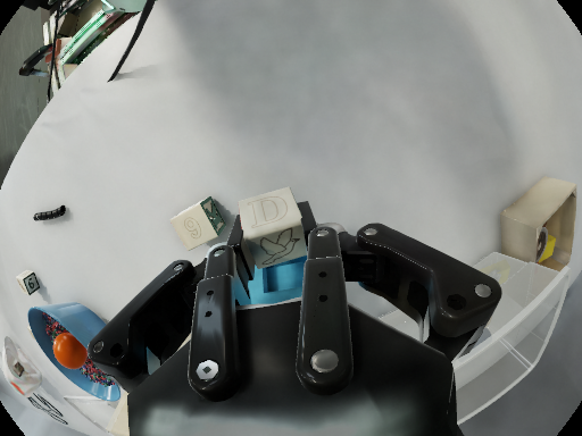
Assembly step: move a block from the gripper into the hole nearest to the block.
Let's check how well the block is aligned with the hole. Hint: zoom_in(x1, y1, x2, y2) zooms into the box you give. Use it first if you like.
zoom_in(220, 200, 360, 340)
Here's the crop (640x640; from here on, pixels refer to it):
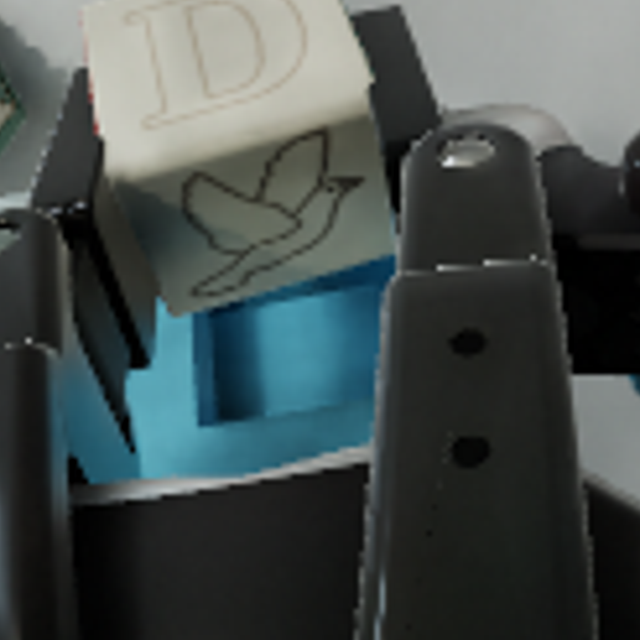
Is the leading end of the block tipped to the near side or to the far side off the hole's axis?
far side
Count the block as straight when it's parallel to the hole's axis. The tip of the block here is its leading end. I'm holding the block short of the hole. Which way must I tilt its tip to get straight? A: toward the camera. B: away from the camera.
A
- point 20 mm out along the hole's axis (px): (270, 232)
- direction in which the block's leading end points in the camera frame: [0.14, 0.68, 0.72]
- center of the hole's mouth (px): (298, 321)
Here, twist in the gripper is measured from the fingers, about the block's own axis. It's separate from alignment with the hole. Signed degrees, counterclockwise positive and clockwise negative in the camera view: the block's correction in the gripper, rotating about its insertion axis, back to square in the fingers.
-8°
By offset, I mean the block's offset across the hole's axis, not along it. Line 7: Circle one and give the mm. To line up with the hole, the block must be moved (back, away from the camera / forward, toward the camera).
Forward, toward the camera, 3 mm
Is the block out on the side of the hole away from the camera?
Yes
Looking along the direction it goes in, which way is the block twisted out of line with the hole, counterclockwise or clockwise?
It's twisted 7° counterclockwise out of line.
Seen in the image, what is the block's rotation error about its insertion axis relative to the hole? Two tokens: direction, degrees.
anticlockwise 7
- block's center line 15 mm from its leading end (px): (242, 129)
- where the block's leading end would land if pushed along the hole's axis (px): (295, 303)
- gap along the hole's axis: 22 mm
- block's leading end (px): (264, 202)
